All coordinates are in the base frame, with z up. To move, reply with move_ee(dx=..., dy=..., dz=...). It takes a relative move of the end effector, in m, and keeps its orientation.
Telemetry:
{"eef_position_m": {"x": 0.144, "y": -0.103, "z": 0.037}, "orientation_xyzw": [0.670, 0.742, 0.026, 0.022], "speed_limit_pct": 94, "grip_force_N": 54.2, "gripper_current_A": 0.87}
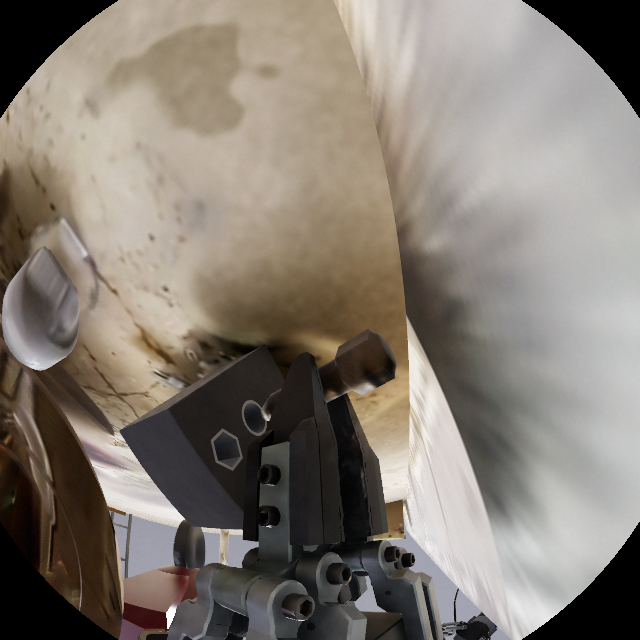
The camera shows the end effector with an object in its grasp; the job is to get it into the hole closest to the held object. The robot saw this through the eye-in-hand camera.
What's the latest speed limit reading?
94%
